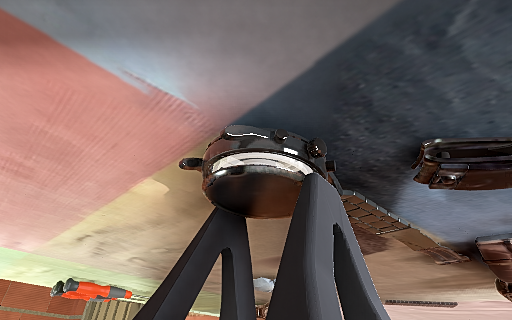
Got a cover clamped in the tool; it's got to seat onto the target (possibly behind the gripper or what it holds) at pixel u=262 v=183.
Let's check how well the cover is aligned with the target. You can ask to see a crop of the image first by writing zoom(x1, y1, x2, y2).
zoom(170, 90, 400, 320)
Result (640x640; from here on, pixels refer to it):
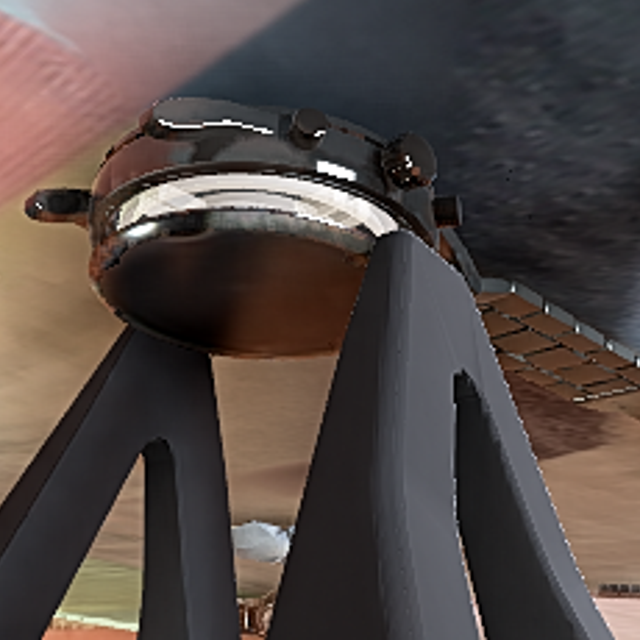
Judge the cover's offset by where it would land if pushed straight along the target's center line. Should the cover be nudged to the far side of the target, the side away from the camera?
Yes
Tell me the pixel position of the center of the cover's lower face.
[252, 285]
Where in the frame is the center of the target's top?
[256, 259]
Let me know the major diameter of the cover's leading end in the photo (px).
327 px
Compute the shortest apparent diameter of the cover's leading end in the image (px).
145 px
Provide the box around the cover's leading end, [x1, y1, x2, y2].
[91, 201, 417, 347]
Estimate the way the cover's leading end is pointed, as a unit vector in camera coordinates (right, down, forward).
[0.08, -0.85, 0.52]
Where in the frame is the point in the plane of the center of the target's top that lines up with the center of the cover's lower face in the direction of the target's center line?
[256, 245]
